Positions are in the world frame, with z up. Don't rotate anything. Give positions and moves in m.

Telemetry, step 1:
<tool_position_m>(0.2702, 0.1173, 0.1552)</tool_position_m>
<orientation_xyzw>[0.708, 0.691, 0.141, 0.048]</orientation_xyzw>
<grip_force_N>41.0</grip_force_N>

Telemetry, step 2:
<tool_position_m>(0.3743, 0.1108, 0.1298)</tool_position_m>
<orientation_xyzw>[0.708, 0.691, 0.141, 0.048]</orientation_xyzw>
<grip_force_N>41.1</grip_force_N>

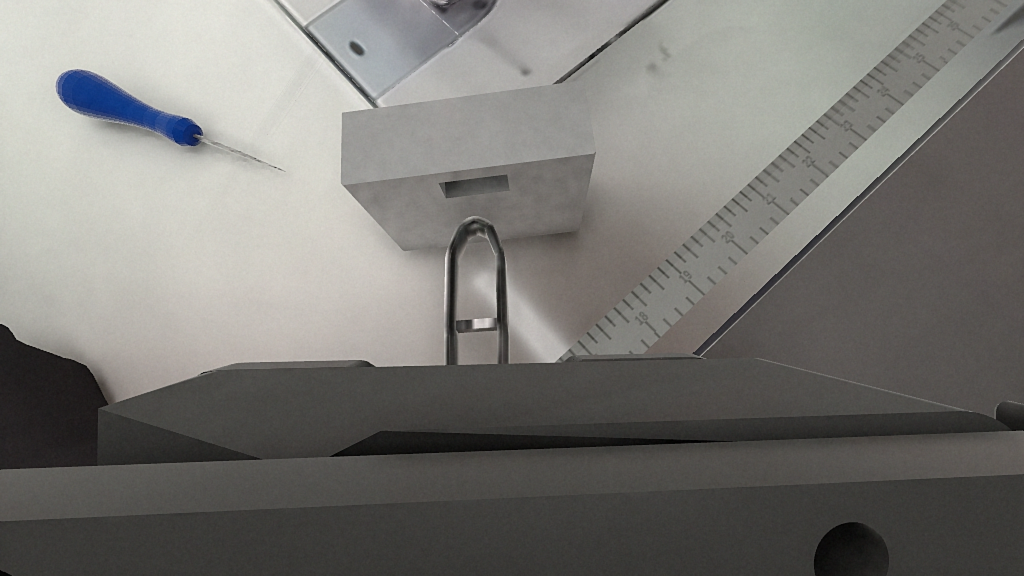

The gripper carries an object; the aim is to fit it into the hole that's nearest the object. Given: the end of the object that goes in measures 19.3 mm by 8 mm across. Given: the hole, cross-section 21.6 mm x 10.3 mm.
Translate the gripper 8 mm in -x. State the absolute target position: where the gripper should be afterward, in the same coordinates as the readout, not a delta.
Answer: (0.3663, 0.1108, 0.1298)
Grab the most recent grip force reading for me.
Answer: 41.1 N
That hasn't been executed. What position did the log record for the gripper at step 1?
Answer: (0.2702, 0.1173, 0.1552)
